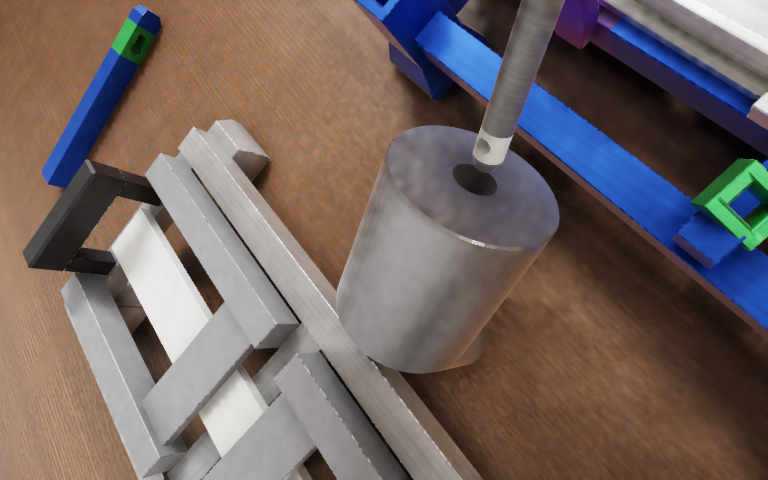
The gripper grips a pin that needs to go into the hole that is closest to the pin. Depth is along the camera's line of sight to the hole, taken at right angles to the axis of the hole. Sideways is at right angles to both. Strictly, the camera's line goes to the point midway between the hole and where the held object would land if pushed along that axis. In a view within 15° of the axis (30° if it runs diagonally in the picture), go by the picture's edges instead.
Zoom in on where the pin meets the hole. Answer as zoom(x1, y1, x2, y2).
zoom(400, 40, 600, 240)
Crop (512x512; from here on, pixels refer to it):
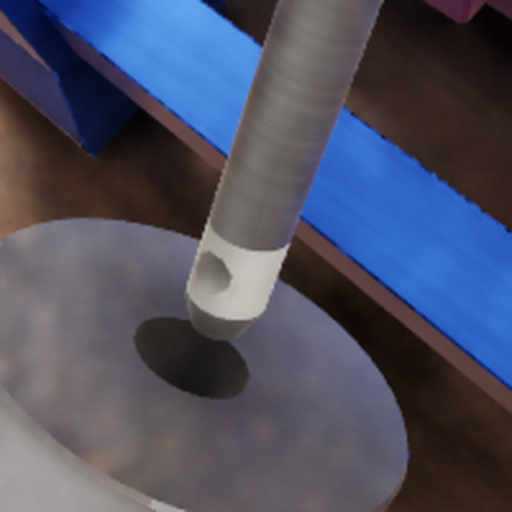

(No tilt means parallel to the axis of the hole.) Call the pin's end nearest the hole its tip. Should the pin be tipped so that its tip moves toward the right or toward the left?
Its tip should move toward the left.

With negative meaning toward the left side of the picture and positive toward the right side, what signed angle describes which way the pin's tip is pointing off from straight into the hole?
+7.5°

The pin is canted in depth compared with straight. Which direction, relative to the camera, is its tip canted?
Away from the camera

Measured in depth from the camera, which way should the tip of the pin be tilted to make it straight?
Toward the camera

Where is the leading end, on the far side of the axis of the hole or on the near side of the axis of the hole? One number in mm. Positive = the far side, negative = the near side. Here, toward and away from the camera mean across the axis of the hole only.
0

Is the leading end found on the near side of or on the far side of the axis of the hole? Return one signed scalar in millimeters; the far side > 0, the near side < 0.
0
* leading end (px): (215, 326)
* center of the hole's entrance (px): (192, 356)
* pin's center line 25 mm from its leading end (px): (308, 62)
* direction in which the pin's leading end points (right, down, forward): [-0.12, 0.67, 0.73]
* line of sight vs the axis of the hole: 58.2°
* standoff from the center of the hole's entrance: 4 mm
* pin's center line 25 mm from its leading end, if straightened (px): (356, 66)
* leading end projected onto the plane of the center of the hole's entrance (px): (196, 361)
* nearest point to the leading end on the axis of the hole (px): (211, 321)
